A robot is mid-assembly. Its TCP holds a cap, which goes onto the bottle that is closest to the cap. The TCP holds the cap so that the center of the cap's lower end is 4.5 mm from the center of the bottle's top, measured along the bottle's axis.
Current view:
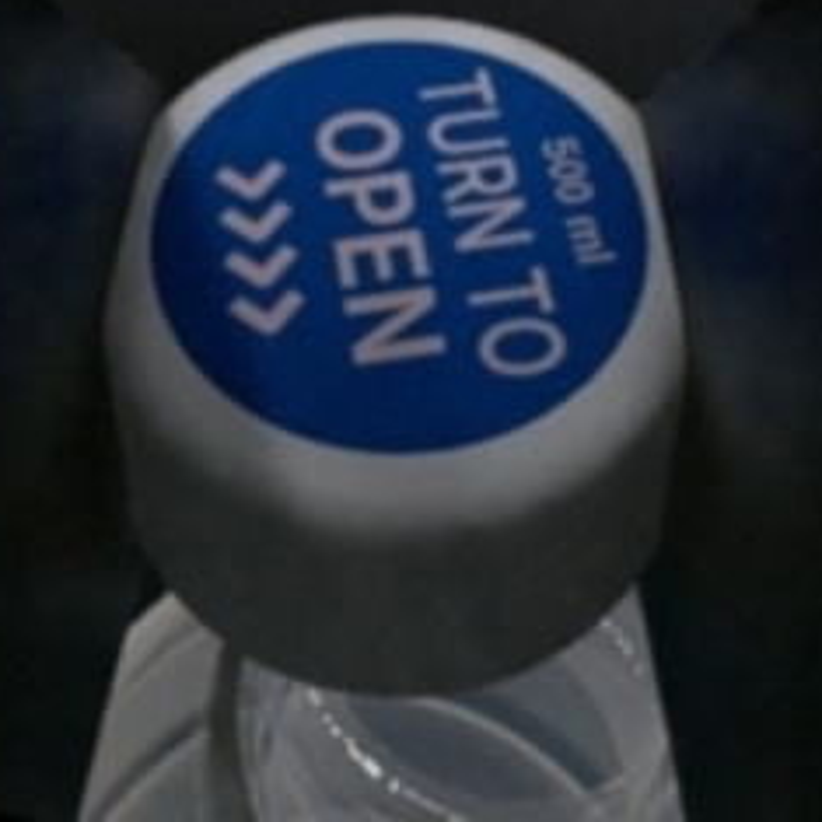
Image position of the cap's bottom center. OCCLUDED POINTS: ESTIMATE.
[399, 406]
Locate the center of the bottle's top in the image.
[507, 580]
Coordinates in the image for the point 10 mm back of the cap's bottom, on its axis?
[399, 300]
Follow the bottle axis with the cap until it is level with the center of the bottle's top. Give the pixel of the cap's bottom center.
[392, 450]
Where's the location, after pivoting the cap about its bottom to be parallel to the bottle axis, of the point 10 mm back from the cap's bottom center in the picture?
[417, 300]
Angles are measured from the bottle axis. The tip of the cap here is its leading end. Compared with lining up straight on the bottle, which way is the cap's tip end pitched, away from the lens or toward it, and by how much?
Away from the lens, 1.6°
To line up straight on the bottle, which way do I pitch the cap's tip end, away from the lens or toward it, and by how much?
Toward the lens, 1.6°
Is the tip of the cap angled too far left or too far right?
Too far right
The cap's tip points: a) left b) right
b
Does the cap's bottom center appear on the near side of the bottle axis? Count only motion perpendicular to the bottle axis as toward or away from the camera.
No
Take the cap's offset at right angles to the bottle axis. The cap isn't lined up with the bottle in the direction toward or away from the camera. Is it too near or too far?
Too far
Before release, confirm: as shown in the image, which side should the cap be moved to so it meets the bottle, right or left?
Right
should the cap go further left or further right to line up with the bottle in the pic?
further right
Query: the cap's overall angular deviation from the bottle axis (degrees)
5.3
